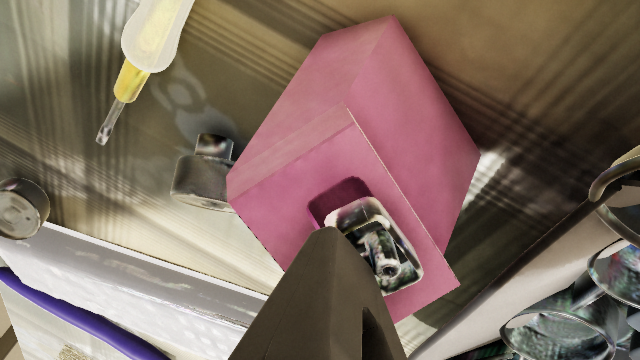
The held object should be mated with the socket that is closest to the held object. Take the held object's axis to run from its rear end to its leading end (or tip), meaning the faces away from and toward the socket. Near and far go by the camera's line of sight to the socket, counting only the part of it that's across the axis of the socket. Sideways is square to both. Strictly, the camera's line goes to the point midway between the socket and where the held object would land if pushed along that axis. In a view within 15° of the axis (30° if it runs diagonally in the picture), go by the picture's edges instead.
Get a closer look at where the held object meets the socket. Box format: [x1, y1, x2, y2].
[270, 90, 470, 290]
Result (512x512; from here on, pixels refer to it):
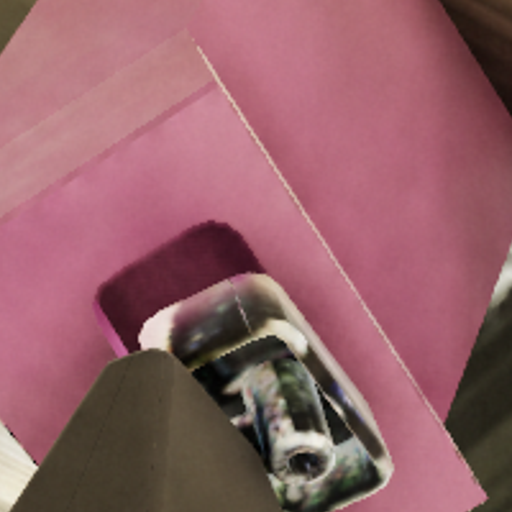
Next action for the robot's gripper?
Tilt the held object's rear end 6.9° to the right and 9.8° toward the viewer, pivoting on its leading end. Move the held object 2 mm to the left. Then push it straight in.
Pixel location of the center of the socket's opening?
[216, 351]
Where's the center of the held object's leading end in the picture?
[256, 369]
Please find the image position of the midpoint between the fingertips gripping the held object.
[183, 403]
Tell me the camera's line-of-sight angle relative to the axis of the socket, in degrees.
31.4
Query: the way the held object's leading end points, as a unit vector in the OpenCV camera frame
[-0.10, -0.60, 0.80]
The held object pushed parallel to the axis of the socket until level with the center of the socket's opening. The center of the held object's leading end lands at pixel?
[244, 342]
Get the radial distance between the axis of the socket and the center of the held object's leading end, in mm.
2
